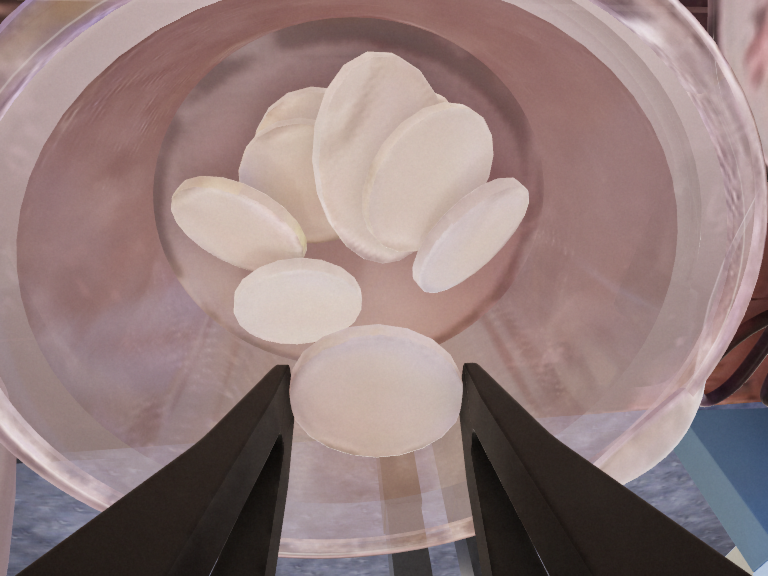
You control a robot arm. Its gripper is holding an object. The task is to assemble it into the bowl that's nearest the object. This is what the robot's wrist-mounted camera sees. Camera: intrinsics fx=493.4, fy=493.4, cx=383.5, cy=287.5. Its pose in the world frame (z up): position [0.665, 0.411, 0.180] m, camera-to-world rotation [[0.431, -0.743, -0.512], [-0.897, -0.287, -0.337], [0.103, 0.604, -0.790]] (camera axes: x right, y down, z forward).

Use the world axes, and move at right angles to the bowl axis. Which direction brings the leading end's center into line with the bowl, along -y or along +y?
+y
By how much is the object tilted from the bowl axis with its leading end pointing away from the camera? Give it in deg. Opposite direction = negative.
0
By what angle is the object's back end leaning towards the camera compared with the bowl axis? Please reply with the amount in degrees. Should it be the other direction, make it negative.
0
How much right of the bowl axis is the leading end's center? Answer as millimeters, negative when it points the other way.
0.6
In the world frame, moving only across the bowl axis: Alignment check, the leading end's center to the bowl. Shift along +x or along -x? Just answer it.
+x
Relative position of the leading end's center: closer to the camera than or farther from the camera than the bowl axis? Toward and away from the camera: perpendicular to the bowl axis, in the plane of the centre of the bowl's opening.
farther
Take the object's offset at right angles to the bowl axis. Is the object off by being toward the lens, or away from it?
Away from the lens, 1.5 mm.
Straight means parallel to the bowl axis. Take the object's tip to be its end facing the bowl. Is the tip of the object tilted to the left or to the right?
The tip is tilted to the right.
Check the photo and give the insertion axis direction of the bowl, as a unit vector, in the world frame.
[0.00, 0.00, -1.00]
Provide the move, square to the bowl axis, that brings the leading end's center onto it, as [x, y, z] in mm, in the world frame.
[1.0, 1.3, 0.0]
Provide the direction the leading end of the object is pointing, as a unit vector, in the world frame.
[0.02, -0.05, -1.00]
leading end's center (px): [376, 388]
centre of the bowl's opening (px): [372, 376]
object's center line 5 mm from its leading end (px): [377, 405]
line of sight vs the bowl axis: 48°
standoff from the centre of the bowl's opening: 2.4 mm
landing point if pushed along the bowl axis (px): [375, 380]
